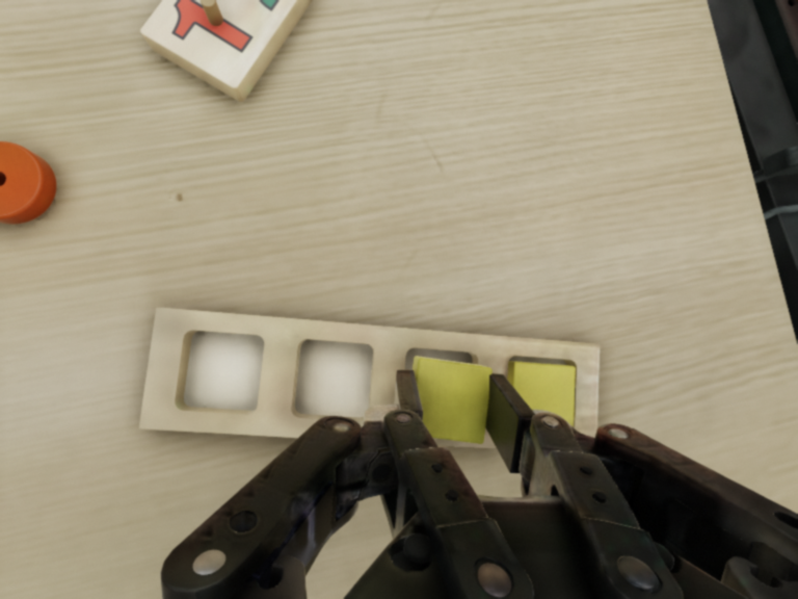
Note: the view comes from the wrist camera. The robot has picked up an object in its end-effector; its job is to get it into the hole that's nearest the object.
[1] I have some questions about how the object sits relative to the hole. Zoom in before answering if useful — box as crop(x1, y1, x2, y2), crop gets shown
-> crop(360, 330, 510, 480)
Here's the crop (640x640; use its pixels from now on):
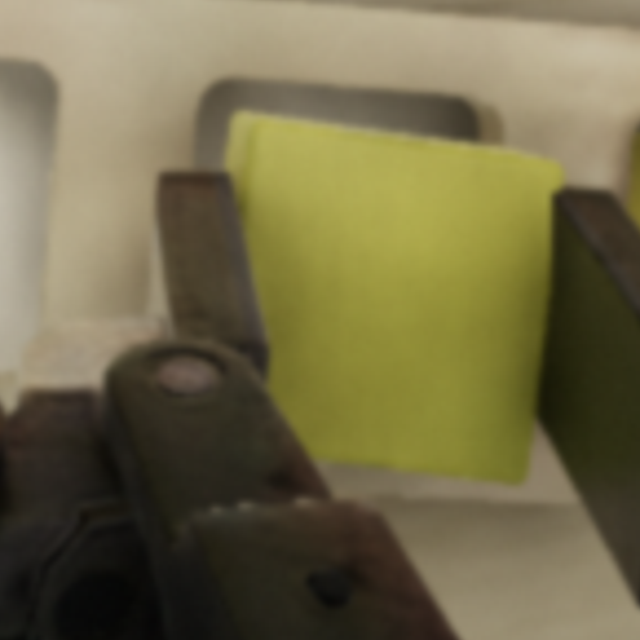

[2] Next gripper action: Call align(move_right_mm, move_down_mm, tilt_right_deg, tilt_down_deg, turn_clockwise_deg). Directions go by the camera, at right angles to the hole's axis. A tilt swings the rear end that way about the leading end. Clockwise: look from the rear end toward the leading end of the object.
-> align(1.7, -1.1, 1, 0, -3)

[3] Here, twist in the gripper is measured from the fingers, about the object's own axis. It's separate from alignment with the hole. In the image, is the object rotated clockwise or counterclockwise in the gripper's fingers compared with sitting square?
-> clockwise

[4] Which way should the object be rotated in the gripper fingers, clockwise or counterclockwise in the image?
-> Counterclockwise

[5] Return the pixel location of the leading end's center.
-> (356, 276)

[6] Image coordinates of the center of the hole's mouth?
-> (342, 247)

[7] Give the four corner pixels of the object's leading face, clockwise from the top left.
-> (231, 109), (517, 149), (481, 445), (189, 407)

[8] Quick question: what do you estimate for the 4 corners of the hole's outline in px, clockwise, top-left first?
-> (199, 73), (506, 98), (486, 420), (173, 401)

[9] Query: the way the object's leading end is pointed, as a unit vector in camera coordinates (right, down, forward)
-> [-0.09, 0.09, 0.99]

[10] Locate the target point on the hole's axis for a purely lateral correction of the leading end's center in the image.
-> (372, 265)

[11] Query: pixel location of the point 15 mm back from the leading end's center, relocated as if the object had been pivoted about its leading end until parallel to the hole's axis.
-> (390, 299)

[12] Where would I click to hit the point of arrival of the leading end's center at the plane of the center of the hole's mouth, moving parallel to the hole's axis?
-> (327, 257)
